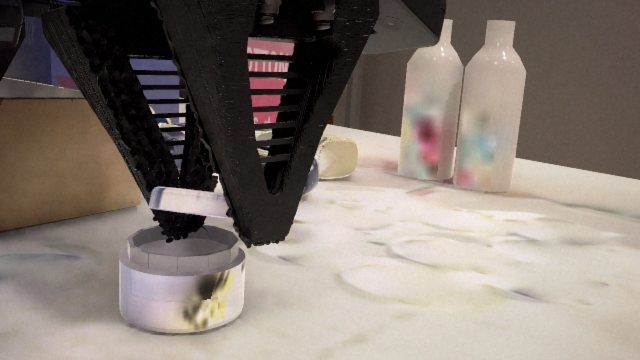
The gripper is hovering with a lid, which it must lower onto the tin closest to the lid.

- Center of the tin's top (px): [183, 238]
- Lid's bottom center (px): [216, 217]
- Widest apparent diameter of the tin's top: 110 px
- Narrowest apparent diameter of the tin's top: 33 px
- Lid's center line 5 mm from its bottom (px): [219, 201]
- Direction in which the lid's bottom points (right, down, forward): [-0.13, 0.99, -0.08]
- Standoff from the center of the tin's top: 9.1 mm
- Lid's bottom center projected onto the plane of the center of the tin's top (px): [216, 244]
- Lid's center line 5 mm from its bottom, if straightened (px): [217, 202]

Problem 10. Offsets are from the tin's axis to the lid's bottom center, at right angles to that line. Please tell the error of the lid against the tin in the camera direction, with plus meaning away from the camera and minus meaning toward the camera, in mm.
-6.3 mm

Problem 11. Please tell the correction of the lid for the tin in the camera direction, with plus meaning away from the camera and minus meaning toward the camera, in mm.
+6.3 mm

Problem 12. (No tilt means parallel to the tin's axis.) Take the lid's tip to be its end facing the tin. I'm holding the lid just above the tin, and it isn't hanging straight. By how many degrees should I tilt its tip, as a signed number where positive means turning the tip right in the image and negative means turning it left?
7°

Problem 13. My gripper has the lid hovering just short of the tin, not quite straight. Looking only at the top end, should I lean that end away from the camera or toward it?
Toward the camera.
